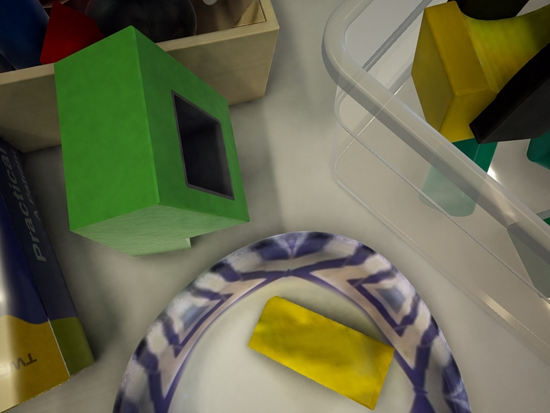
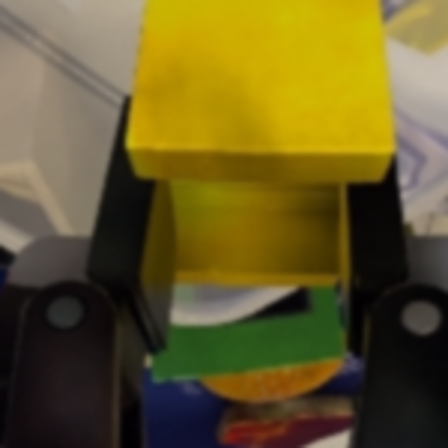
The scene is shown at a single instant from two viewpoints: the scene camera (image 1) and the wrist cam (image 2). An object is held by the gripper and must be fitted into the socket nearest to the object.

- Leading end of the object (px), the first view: (428, 82)
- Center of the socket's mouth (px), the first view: (205, 149)
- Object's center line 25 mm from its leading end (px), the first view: (516, 61)
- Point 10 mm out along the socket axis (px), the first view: (230, 141)
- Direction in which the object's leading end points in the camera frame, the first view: [-0.97, 0.20, 0.13]
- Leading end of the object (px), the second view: (255, 212)
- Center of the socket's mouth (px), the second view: (249, 265)
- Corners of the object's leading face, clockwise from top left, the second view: (183, 141), (331, 144), (335, 287), (171, 283)
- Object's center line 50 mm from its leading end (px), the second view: (261, 76)
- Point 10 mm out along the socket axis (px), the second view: (249, 262)
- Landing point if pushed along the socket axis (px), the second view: (251, 250)
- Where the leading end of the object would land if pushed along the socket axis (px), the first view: (212, 155)

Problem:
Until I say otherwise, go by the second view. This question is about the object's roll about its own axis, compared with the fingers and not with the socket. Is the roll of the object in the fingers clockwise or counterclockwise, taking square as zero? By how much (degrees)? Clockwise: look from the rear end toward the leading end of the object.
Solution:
0.0 deg

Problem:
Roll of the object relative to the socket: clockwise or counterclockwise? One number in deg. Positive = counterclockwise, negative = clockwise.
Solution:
-9.0

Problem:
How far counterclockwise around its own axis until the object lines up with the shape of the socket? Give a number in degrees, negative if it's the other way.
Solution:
+9.0

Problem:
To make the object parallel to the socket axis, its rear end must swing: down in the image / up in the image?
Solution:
Down

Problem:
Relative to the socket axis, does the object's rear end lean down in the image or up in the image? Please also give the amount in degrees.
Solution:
Up, 11.7 deg

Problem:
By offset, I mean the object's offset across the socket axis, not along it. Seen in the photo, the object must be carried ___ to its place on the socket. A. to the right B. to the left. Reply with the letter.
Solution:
B

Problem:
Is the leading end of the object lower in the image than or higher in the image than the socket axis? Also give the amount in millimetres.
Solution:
Higher, 4 mm
